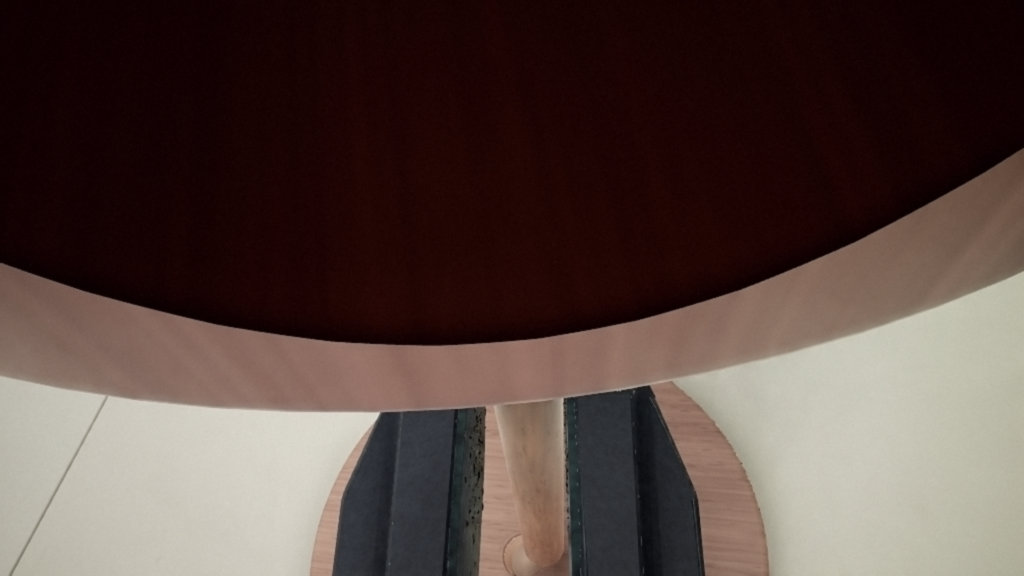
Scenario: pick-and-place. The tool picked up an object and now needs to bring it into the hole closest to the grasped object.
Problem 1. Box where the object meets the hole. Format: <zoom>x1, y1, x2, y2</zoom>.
<zoom>490, 406, 660, 576</zoom>
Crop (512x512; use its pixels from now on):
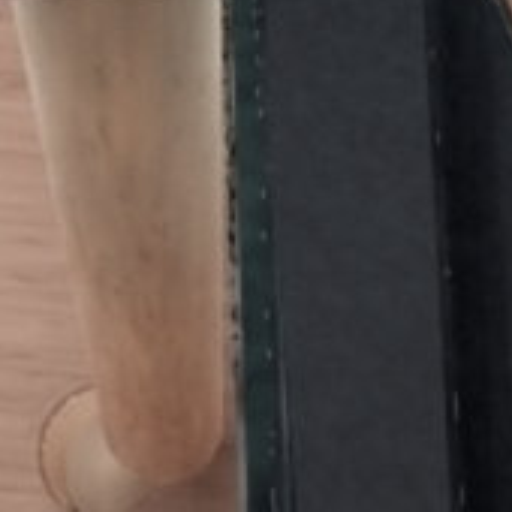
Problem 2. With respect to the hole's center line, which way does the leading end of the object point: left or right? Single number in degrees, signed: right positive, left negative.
-12
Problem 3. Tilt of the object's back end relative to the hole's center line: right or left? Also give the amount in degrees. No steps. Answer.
right, 12°
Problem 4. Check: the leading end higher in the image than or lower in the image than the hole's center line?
higher
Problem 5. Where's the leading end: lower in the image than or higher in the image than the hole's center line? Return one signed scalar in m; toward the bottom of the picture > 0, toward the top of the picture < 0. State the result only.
-0.0011
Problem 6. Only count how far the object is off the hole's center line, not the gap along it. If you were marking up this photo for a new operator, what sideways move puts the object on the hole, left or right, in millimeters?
Left, 8.0 mm
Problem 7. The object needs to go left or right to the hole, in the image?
Left
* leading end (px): (162, 422)
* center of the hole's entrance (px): (99, 449)
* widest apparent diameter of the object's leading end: 124 px
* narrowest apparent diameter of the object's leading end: 119 px
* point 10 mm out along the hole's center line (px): (74, 429)
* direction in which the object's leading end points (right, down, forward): [0.06, 0.47, 0.88]
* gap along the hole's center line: 0.0059 m
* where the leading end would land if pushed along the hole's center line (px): (175, 434)
